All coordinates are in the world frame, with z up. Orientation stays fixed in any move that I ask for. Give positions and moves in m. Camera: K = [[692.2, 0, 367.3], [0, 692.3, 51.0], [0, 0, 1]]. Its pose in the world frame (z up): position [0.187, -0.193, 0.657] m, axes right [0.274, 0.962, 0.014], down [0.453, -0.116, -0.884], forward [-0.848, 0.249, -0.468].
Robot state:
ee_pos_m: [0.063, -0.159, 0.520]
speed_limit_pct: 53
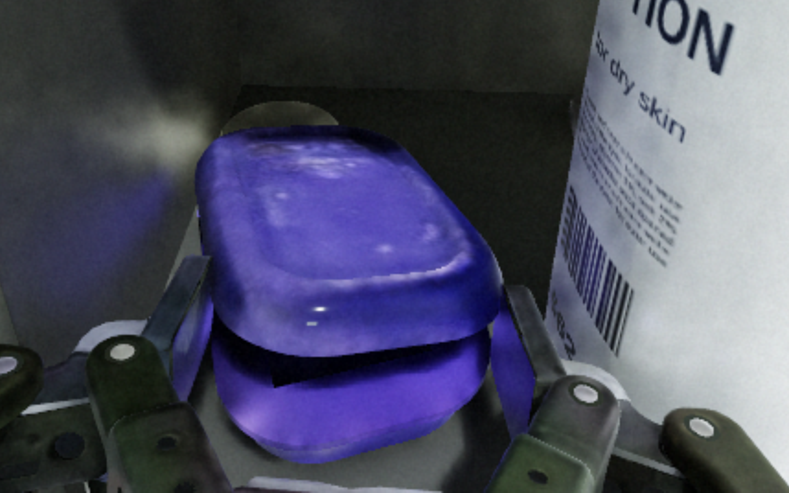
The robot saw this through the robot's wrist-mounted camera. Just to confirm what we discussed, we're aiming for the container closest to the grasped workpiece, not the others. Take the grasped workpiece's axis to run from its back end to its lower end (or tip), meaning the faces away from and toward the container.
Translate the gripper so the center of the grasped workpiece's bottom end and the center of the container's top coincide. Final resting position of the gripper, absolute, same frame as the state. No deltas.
[0.062, -0.160, 0.505]
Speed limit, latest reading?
53%
